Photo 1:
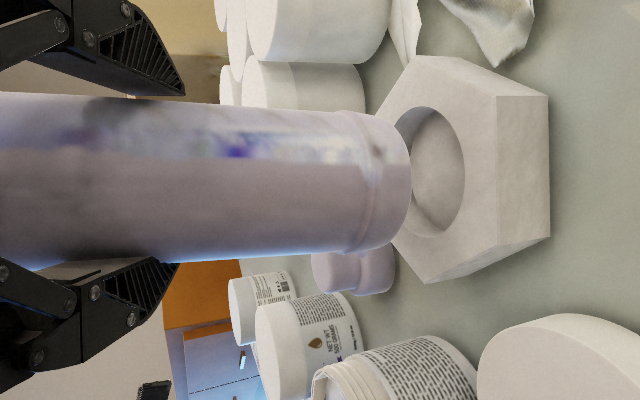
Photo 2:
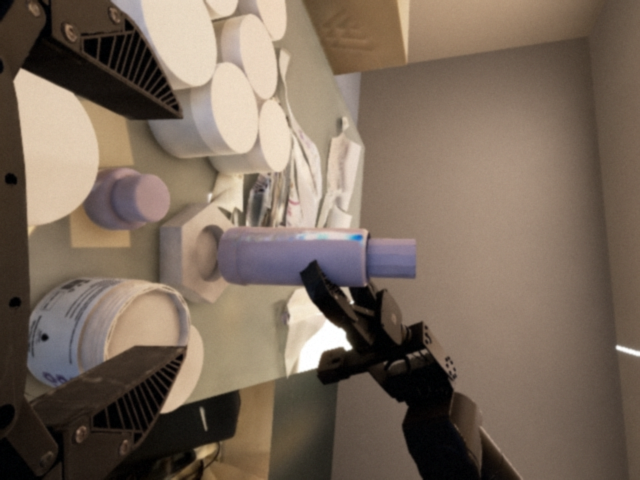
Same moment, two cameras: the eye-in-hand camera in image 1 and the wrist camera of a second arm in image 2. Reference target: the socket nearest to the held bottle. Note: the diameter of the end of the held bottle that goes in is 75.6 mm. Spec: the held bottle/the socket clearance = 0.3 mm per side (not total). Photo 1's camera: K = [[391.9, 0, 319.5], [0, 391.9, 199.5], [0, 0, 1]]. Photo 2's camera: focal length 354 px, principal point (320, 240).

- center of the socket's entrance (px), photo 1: (418, 172)
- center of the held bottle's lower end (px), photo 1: (376, 182)
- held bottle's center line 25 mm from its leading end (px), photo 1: (336, 182)
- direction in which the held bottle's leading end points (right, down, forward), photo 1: [0.91, -0.02, 0.41]
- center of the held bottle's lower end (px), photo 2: (230, 255)
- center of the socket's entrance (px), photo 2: (212, 253)
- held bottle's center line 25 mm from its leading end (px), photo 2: (247, 255)
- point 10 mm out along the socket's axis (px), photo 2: (219, 253)
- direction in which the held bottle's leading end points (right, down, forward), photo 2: [-0.97, 0.00, 0.25]
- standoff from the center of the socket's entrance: 28.8 mm
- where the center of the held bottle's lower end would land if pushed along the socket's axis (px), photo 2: (211, 254)
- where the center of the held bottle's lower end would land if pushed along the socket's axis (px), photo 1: (419, 178)
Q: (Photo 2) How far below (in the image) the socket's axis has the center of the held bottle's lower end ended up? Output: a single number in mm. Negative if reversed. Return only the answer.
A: +2.1
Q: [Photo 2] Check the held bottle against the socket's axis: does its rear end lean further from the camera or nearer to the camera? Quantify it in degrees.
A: 5 deg further
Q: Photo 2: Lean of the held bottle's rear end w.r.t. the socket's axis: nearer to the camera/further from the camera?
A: further
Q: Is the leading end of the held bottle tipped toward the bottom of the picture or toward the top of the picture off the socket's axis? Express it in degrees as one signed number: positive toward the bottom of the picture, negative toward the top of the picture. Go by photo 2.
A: +1
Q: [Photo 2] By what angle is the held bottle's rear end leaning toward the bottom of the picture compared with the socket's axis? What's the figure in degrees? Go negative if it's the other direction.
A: -1
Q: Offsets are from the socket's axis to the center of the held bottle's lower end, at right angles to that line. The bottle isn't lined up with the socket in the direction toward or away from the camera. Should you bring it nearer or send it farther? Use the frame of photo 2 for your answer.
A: Farther
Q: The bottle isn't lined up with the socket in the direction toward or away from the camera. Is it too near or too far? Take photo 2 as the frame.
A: Too near
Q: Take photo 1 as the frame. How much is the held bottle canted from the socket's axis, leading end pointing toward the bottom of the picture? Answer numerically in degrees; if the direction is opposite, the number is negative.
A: +5
